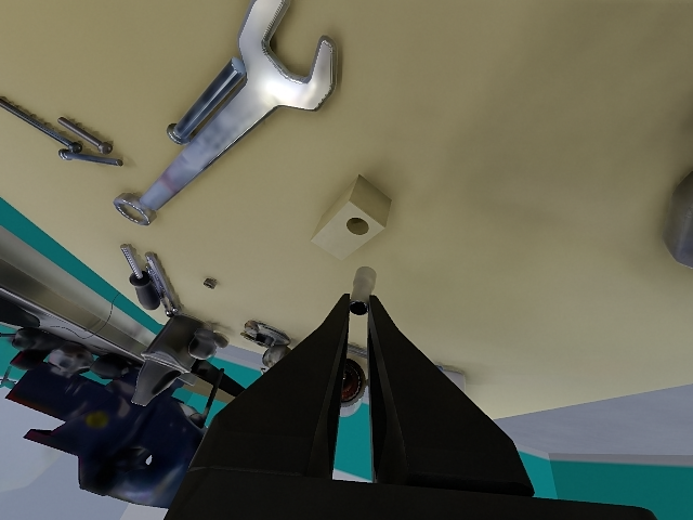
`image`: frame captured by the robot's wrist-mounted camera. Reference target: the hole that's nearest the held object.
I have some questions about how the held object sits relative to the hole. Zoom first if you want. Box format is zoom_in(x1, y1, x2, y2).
zoom_in(290, 170, 460, 340)
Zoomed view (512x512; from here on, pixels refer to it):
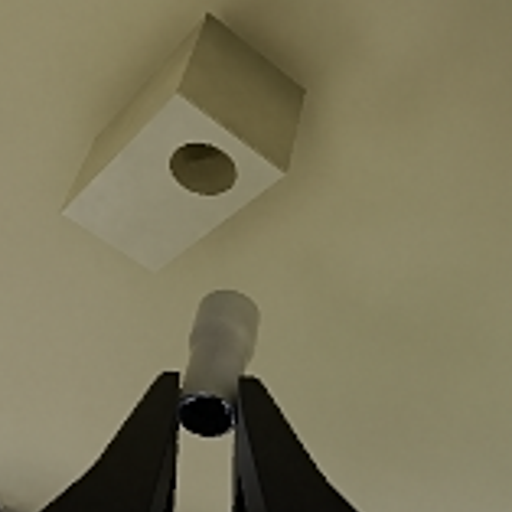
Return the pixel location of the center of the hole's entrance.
[202, 170]
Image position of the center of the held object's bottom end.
[228, 314]
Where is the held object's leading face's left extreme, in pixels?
[198, 305]
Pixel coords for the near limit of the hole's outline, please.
[208, 144]
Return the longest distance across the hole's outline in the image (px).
70 px
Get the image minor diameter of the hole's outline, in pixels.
50 px
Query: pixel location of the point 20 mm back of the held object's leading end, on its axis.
[210, 393]
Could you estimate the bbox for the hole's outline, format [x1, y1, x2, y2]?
[169, 143, 237, 195]
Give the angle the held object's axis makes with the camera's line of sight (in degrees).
39.1 degrees
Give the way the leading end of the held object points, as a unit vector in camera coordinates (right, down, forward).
[0.20, -0.57, 0.80]
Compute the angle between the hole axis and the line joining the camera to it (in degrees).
44.2 degrees
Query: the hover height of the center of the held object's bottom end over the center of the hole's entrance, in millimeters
14.6 mm
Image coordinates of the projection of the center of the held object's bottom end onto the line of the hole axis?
[182, 232]
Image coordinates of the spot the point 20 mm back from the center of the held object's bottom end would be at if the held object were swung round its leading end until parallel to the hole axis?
[203, 413]
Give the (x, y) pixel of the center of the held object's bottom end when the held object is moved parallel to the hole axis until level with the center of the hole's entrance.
[244, 253]
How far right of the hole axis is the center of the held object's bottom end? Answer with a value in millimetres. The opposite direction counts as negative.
11.1
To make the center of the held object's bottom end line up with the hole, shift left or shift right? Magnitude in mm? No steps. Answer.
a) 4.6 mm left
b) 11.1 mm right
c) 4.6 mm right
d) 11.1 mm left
d
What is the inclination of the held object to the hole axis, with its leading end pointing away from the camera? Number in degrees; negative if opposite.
15.3
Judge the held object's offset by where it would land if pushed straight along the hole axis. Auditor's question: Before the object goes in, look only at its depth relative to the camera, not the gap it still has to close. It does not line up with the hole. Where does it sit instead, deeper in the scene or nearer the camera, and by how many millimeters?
Deeper in the scene, 17.9 mm
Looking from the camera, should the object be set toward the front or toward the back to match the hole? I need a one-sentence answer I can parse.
It should be set toward the front.
